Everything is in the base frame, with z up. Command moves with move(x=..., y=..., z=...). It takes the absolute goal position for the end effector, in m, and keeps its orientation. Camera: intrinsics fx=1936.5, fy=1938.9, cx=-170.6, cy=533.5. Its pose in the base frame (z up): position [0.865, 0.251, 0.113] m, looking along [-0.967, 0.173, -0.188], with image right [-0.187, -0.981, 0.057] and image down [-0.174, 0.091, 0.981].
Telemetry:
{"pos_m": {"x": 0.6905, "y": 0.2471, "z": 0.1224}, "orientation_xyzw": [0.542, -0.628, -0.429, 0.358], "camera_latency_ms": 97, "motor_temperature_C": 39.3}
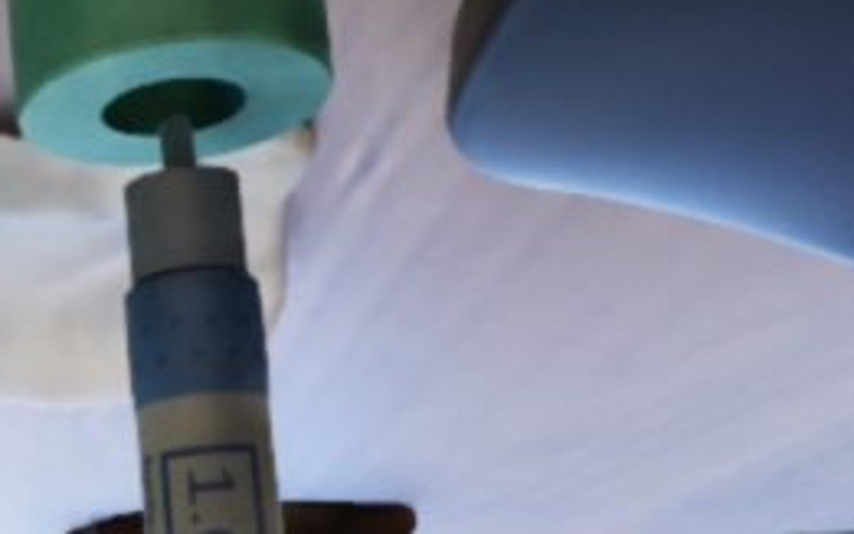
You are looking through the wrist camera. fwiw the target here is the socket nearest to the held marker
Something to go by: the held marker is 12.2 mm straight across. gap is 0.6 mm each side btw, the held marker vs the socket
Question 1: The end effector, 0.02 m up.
move(x=0.6905, y=0.2471, z=0.1424)
